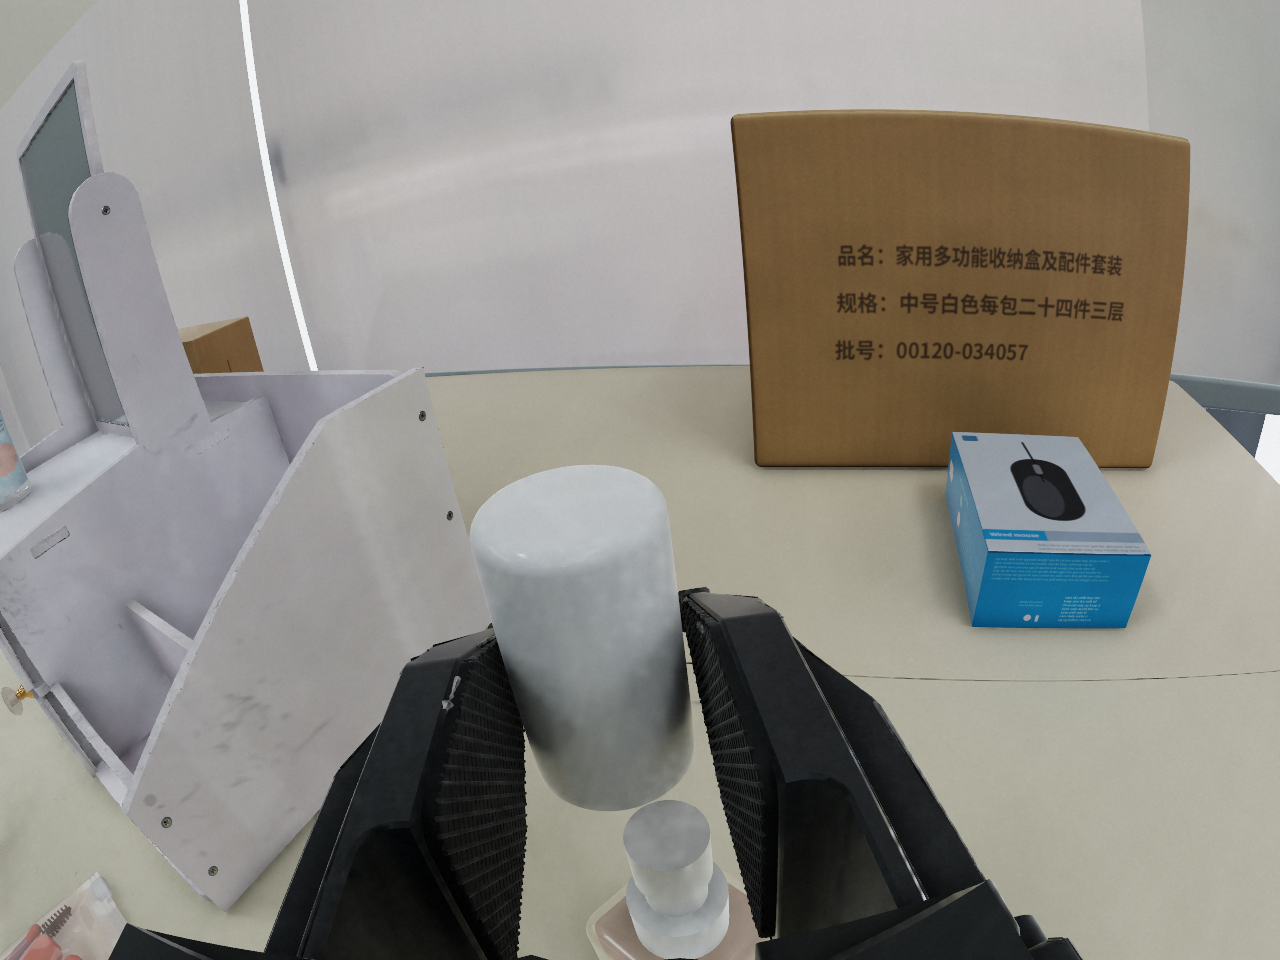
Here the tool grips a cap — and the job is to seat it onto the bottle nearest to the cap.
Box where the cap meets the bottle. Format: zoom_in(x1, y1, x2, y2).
zoom_in(370, 350, 960, 940)
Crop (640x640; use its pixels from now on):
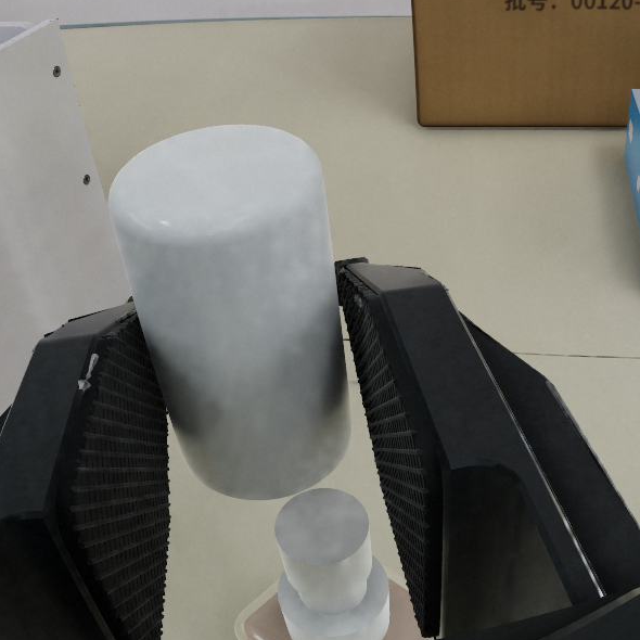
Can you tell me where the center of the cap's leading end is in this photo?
[266, 432]
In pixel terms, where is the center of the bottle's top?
[321, 522]
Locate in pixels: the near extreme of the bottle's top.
[330, 562]
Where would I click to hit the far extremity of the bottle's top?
[312, 485]
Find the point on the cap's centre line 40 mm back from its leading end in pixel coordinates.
[214, 186]
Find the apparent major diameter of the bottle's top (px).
96 px
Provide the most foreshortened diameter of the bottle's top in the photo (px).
77 px
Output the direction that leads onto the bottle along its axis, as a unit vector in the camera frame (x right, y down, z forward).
[0.12, 0.88, 0.47]
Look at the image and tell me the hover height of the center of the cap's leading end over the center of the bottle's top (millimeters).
17.6 mm
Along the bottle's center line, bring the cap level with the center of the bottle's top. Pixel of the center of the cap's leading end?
[282, 500]
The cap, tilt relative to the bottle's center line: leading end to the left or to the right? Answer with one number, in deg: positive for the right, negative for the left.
0
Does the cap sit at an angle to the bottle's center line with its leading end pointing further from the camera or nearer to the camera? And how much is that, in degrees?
nearer, 1 deg
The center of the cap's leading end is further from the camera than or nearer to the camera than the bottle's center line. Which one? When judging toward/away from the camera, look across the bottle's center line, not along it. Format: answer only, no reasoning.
further
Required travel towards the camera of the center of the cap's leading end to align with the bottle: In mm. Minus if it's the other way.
5.7
